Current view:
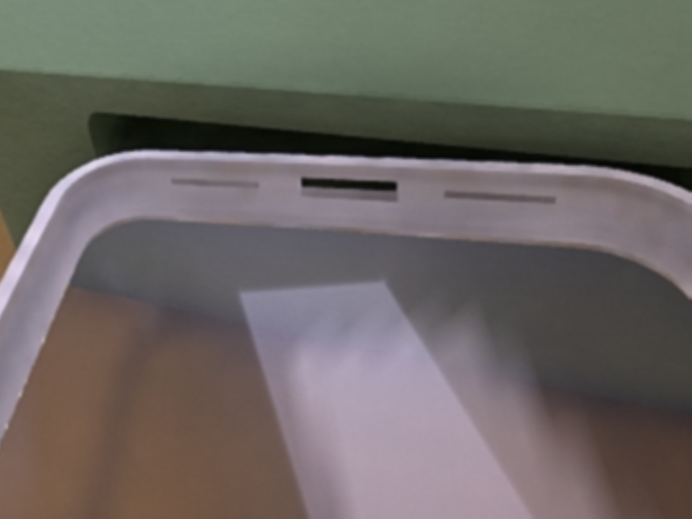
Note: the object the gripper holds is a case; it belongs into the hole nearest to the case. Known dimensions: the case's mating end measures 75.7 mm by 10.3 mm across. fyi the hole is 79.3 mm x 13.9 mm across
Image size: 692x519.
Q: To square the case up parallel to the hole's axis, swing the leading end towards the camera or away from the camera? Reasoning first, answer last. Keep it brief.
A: Leading end at (346, 179)
30 mm back along its center line: (348, 370)
If it were straight, that would be at (313, 395)
The difference has a component of 28.7 px towards the camera
At about 5.26 px/mm, that's 28.7 / 5.26 = 5.5 mm
Its back end leans asin(5.5 / 30) = 11° that way, so its leading end points away from the camera
Final answer: Towards

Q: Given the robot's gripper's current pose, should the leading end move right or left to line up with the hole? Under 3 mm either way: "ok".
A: ok

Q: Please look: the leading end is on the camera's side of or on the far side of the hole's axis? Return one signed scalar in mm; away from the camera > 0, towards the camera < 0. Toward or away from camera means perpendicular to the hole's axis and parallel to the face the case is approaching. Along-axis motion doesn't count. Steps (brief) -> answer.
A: Leading end at (346, 179), hole at (354, 172)
Gap along the axis ≈ 6.0 mm
Pushed straight in, it lands at (351, 146)
Its miss has a component of 25.1 px towards the camera
Scale that way ≈ 5.14 px/mm
Offset = 25.1 / 5.14 = 4.9 mm
Final answer: -4.9

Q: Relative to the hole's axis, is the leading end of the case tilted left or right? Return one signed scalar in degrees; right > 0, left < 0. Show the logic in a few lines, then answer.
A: Leading end at (346, 179)
30 mm back along its center line: (348, 370)
If it were straight, that would be at (313, 395)
The difference has a component of 30.8 px right
At about 11.08 px/mm, that's 30.8 / 11.08 = 2.8 mm
Its back end leans asin(2.8 / 30) = 5° that way, so its leading end points left
Final answer: -5
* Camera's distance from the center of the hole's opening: 11.2 cm
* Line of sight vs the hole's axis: 47°
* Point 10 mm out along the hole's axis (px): (346, 229)
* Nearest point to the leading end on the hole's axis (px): (350, 205)
